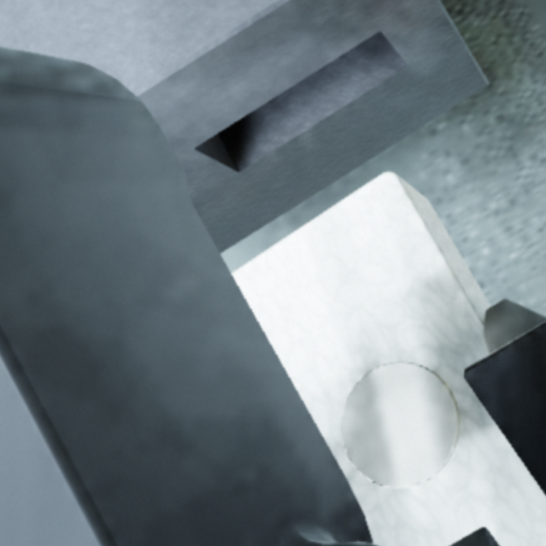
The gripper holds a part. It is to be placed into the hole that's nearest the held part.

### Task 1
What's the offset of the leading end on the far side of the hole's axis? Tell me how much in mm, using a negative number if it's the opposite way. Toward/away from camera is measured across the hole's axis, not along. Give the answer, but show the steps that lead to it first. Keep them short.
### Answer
Leading end at (318, 239), hole at (306, 105)
Gap along the axis ≈ 23.7 mm
Pushed straight in, it lands at (255, 124)
Its miss has a component of 7.3 px towards the camera
Scale that way ≈ 2.1 px/mm
Offset = 7.3 / 2.1 = 3.5 mm
So: -3.5
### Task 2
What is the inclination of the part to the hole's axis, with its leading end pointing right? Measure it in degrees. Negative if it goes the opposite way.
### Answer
0
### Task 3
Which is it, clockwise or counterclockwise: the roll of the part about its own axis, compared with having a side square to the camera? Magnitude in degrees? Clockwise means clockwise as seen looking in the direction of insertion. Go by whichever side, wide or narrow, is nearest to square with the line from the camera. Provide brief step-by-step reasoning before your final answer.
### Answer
Across its leading end, its midline runs from (228, 297) to (408, 180)
Square to the camera, that would run from (220, 293) to (413, 187)
So it's rolled about 13° counterclockwise
So: Counterclockwise, 13°
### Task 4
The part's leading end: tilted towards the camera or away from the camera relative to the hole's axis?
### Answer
Away
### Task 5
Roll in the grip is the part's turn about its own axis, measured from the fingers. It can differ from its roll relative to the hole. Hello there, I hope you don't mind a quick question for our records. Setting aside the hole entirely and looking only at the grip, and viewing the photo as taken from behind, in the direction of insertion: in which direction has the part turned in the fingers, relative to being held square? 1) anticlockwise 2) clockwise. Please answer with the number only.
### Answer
2
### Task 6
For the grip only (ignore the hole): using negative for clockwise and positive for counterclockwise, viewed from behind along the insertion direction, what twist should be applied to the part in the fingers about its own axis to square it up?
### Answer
2°
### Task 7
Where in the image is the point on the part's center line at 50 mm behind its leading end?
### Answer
(466, 512)
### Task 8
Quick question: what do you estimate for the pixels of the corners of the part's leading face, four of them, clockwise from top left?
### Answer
(201, 289), (391, 166), (424, 193), (252, 305)
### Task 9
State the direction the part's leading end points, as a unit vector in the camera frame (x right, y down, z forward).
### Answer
[-0.50, -0.78, 0.37]
